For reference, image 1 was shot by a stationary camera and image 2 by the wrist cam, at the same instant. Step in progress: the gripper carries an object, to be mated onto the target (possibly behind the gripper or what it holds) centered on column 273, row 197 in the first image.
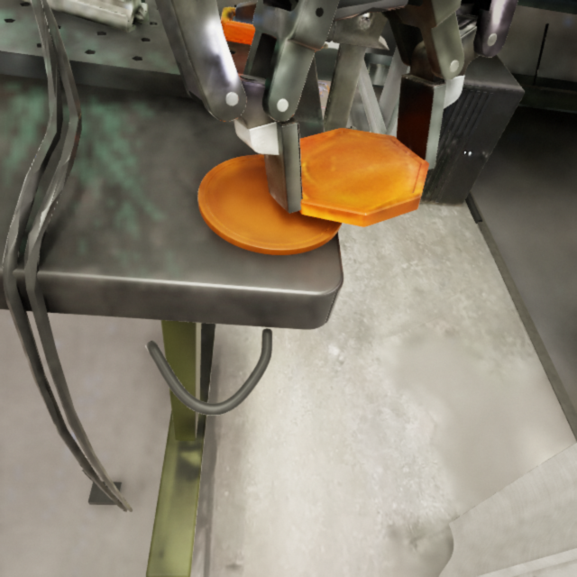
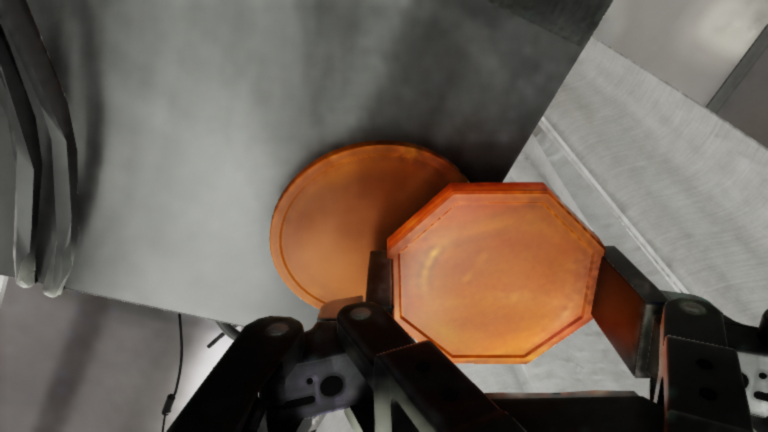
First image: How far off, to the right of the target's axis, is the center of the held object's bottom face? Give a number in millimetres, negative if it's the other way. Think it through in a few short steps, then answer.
Leading end at (350, 179), target at (273, 197)
Gap along the axis ≈ 9.7 mm
Pushed straight on, it lands at (345, 196)
Its miss has a component of 70.7 px to the right
Scale that way ≈ 2.16 px/mm
Offset = 70.7 / 2.16 = 32.7 mm
Answer: 32.7

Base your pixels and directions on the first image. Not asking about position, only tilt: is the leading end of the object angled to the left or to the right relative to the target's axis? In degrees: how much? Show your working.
Leading end at (350, 179)
10 mm back along its center line: (353, 160)
If it were straight, that would be at (356, 160)
The difference has a component of 3.5 px to the left
At about 2.28 px/mm, that's 3.5 / 2.28 = 1.5 mm
Its tail end leans asin(1.5 / 10) = 9° that way, so its leading end points to the right
Answer: Right, 9°

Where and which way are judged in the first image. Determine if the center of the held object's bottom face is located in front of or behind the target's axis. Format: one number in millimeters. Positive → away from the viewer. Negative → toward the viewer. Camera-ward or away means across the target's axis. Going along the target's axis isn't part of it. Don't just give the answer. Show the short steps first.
The first image: leading end at (350, 179), target at (273, 197)
The second image: leading end at (489, 273), target at (378, 241)
Let g be the gap along the axis, d the offset away from the first image's camera, and s the offset to the right in the first image
s ≈ 32.7 mm
In the first image it looks 13.4 mm out along the axis: 0.79 g + 0.62 d - 0.06 s = 13.4
In the second image it looks 16.3 mm out along the axis: 0.59 g - 0.59 d + 0.55 s = 16.3
Solving: g = 9.6 mm, d = 12.5 mm
Answer: 12.5
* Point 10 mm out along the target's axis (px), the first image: (275, 179)
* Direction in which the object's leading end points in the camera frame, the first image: [0.01, 0.66, 0.75]
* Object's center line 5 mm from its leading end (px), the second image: (492, 282)
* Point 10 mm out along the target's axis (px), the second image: (381, 261)
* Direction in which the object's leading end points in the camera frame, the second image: [0.01, -0.47, 0.88]
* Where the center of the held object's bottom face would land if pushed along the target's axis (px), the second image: (481, 254)

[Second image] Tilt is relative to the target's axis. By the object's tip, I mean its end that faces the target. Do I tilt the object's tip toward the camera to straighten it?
Yes.
